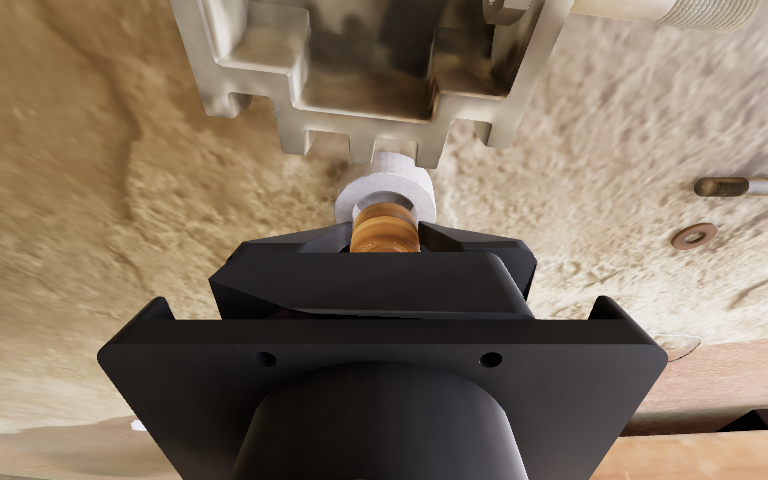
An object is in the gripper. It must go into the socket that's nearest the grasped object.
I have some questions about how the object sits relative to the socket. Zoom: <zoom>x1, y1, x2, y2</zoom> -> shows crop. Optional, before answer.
<zoom>320, 150, 450, 280</zoom>
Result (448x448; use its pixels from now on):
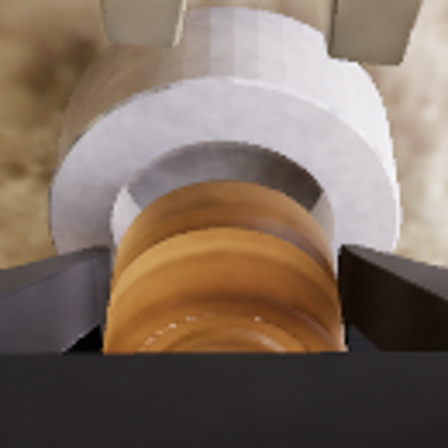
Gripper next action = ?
Swing the object's back end 5° away from the camera, pivoting on its leading end. Move the object 2.0 mm towards the camera. Then push it straight in.
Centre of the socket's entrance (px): (223, 231)
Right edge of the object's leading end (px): (332, 268)
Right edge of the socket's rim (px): (334, 234)
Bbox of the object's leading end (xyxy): [116, 175, 331, 345]
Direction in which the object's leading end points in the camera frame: [0.00, -0.66, 0.76]
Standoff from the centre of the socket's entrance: 5.9 mm
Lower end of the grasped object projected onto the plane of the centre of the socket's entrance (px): (225, 240)
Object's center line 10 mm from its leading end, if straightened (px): (223, 313)
